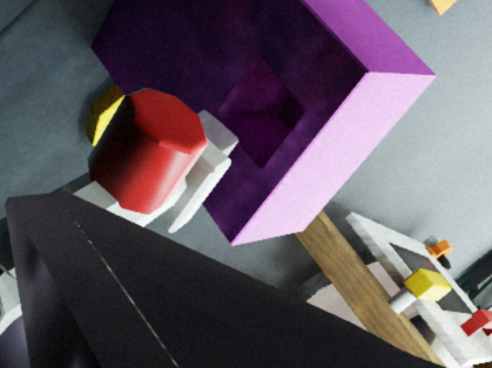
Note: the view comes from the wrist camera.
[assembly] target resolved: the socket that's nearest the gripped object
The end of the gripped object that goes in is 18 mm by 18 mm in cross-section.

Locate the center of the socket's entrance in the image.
(259, 112)

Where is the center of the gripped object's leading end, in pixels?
(217, 136)

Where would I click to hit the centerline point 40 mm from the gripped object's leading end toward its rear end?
(114, 200)

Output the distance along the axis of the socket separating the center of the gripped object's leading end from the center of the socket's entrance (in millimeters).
20 mm

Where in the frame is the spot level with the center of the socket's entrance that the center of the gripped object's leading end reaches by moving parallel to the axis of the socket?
(276, 133)

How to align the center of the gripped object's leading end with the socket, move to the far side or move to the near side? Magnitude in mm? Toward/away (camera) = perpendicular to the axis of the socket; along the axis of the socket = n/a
Far side, 5 mm

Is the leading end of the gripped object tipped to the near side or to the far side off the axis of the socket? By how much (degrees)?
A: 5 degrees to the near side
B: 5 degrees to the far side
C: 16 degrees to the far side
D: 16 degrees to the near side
C

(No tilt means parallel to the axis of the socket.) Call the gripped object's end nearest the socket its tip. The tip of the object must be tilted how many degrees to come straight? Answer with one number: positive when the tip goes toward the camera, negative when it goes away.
+16°
